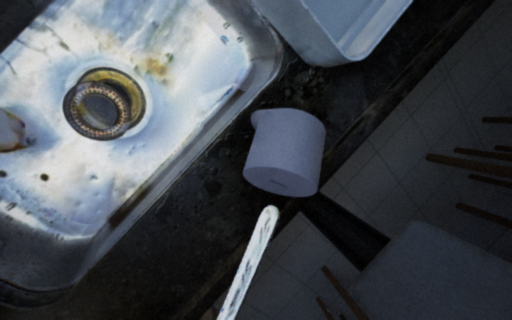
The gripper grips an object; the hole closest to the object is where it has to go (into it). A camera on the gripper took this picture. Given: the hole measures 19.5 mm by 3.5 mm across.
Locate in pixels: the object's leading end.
(275, 206)

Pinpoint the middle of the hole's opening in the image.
(278, 183)

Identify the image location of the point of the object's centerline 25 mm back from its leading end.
(263, 233)

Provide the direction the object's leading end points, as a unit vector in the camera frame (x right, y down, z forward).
[0.43, -0.82, 0.38]

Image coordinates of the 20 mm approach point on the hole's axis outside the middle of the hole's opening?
(273, 204)

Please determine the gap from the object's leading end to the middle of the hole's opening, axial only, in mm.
20.9

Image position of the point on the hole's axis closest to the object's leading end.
(273, 205)

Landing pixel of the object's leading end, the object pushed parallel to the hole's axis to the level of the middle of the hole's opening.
(280, 184)

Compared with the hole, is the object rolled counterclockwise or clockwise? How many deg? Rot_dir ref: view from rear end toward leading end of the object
5 deg clockwise

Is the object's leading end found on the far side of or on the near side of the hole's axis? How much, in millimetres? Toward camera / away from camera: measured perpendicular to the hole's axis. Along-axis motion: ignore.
Hard to tell from this view: probably between 5.0 mm to the near side and 8.0 mm to the far side. I'd look again from closer, or from another side.

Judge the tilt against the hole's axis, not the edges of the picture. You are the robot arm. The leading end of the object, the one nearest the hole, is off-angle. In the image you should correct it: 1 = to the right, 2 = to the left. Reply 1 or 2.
2

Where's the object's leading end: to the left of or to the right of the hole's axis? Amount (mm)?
1.5 mm right

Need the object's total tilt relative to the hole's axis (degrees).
11
